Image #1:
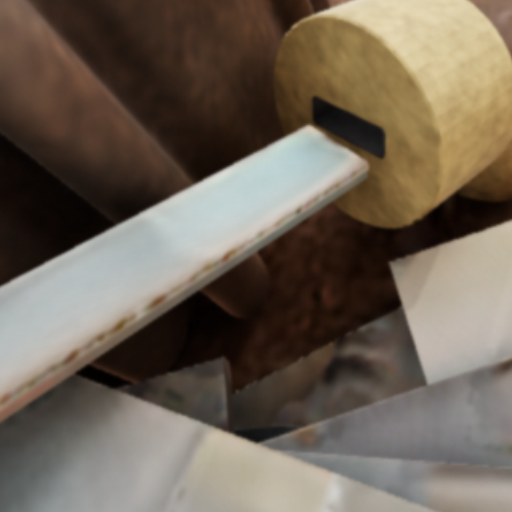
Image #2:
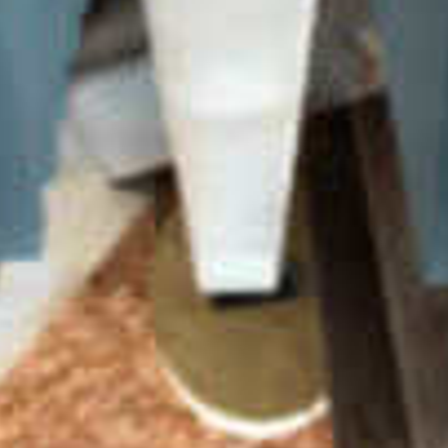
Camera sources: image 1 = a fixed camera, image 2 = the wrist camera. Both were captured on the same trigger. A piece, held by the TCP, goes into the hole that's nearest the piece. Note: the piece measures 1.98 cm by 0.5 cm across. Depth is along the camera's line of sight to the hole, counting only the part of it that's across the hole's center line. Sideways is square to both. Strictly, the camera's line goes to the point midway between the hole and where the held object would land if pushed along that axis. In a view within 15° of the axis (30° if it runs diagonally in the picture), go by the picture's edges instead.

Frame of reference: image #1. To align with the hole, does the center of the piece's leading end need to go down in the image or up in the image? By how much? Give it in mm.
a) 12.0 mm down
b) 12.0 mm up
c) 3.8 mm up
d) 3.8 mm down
c

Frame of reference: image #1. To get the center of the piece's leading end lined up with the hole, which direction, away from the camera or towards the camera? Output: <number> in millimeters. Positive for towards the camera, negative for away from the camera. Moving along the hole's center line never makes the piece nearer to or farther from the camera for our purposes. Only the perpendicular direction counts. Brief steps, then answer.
Leading end at (336, 150), hole at (347, 126)
Gap along the axis ≈ 9.2 mm
Pushed straight in, it lands at (362, 135)
Its miss has a component of 9.4 px towards the camera
Scale that way ≈ 2.52 px/mm
Offset = 9.4 / 2.52 = 3.7 mm
Final answer: -3.7

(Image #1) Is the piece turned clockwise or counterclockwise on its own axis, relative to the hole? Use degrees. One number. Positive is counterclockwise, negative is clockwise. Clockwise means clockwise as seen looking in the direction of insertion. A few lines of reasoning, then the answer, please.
Across its leading end, its midline runs from (306, 131) to (368, 171)
Matched to the hole, that would run from (306, 135) to (368, 167)
So it's rolled about 7° clockwise
Final answer: -7

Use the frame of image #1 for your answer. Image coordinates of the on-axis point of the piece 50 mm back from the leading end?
(143, 264)

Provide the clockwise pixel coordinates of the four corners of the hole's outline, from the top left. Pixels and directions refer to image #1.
(314, 96), (382, 129), (381, 157), (315, 123)

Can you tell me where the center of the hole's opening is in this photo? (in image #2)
(256, 284)

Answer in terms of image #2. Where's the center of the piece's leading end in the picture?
(237, 279)

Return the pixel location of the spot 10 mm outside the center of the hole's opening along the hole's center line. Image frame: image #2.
(258, 276)

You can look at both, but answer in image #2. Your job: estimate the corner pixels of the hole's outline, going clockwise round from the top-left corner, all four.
(211, 273), (296, 260), (303, 296), (215, 310)

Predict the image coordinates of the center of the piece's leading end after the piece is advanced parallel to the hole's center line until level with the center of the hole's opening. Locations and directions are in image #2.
(236, 286)
